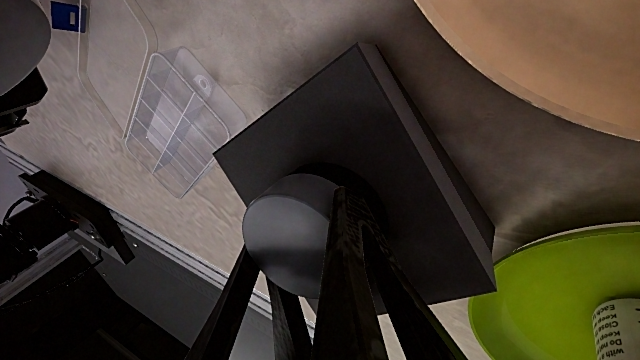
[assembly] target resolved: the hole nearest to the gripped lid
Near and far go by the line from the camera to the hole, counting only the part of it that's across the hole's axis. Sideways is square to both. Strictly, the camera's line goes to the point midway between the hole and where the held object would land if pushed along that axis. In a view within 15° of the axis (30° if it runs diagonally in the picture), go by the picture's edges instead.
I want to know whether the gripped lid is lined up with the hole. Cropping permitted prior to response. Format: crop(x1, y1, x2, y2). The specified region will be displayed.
crop(260, 70, 520, 330)
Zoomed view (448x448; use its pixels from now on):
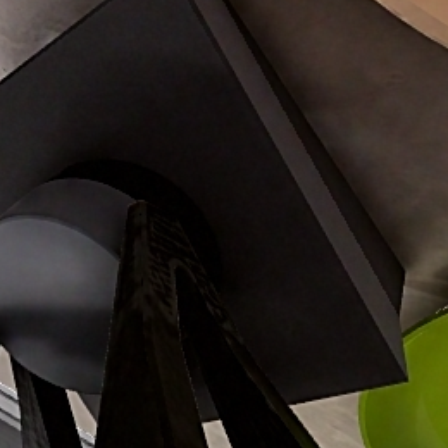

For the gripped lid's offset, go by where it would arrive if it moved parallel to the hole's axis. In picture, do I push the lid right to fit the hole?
Yes

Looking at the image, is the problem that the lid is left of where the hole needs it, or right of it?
It's left of it.

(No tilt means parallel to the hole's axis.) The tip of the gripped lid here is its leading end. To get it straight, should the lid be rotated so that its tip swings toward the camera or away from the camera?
Away from the camera

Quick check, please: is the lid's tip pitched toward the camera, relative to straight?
Yes

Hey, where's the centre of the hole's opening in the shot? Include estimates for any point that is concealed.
[116, 259]

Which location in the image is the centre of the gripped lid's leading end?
[91, 267]

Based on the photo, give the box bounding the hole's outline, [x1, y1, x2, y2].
[26, 159, 221, 349]

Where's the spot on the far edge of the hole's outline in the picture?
[65, 317]

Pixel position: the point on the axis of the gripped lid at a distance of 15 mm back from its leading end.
[63, 303]

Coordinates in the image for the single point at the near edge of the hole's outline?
[178, 188]

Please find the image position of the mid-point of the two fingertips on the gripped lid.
[71, 250]

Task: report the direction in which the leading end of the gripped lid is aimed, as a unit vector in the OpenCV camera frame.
[0.42, -0.42, 0.81]

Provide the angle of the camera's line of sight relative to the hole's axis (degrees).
36 deg

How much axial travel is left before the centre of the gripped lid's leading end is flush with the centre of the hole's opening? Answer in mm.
8.2 mm

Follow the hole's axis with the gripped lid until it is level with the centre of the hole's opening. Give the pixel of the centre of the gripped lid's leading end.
[104, 253]

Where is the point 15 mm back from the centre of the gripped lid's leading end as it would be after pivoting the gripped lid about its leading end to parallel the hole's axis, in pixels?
[64, 298]
